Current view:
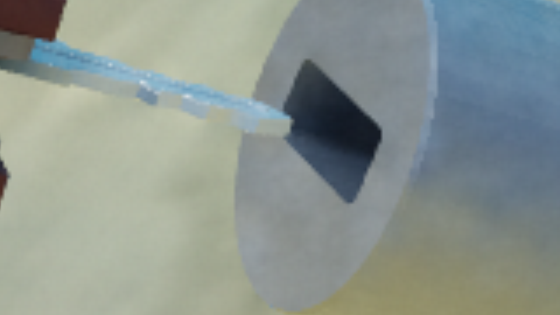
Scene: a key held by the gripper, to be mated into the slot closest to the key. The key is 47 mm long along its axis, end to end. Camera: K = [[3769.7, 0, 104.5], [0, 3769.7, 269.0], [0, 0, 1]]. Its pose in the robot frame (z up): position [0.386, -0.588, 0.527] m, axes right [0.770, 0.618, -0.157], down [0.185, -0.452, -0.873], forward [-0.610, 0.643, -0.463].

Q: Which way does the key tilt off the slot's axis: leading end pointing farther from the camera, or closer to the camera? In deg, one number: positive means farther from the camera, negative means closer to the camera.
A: -15
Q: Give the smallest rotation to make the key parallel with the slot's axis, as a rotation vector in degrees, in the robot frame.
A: [1, 9, 12]
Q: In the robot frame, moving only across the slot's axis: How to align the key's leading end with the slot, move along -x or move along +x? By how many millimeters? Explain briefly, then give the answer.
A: Move down in the image ≈ -0.6 mm, along [-0.06, -0.57, -0.82]
Move farther from the camera ≈ 10.2 mm, along [-0.89, 0.41, -0.22]
x: -0.6 × -0.06 + 10.2 × -0.89 = -9.0 mm
So: -x, 9.0 mm
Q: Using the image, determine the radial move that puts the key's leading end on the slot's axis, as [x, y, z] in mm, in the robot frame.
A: [-9.0, 4.5, -1.8]
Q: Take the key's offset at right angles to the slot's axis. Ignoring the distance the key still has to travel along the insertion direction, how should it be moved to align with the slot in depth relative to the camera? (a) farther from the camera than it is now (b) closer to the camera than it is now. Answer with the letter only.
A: a
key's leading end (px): (289, 126)
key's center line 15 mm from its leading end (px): (105, 75)
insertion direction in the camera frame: [0.88, 0.23, 0.42]
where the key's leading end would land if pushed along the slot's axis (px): (384, 153)
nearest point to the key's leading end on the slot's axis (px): (235, 103)
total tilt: 15°
